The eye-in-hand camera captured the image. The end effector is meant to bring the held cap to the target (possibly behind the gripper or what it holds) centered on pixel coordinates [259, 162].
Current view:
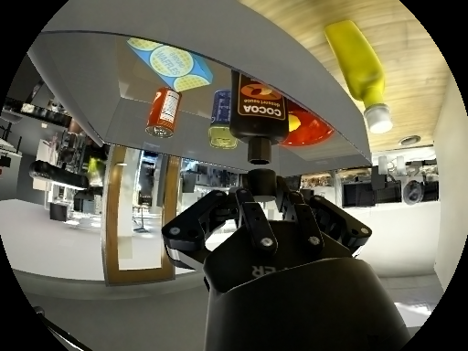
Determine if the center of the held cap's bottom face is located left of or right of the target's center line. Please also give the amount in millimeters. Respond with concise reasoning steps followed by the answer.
Leading end at [261, 174], target at [259, 162]
Gap along the axis ≈ 13.1 mm
Pushed straight on, it lands at [261, 161]
Its miss has a component of 2.5 px right
Scale that way ≈ 0.95 px/mm
Offset = 2.5 / 0.95 = 2.6 mm
Answer: Right, 2.6 mm

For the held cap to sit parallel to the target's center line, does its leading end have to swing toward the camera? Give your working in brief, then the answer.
If it were straight, the held cap would be seen about 79° from end-on
It's seen about 68° from end-on
Its rear end leans 79 - 68 = 11° toward the camera, so its leading end points away from the camera
Answer: Yes

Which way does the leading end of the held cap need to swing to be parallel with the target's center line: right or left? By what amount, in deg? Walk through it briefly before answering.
Leading end at [261, 174]
20 mm back along its center line: [261, 193]
If it were straight, that would be at [260, 193]
The difference has a component of 0.7 px right
At about 1.0 px/mm, that's 0.7 / 1.0 = 0.7 mm
Its rear end leans asin(0.7 / 20) = 2° that way, so its leading end points left
Answer: Right, 2°

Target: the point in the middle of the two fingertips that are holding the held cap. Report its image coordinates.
[260, 183]

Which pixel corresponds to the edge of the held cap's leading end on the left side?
[246, 174]

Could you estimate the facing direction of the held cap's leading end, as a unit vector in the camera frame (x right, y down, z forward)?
[0.06, -0.93, 0.36]

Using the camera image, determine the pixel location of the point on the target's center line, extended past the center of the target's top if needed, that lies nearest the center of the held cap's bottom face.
[258, 174]
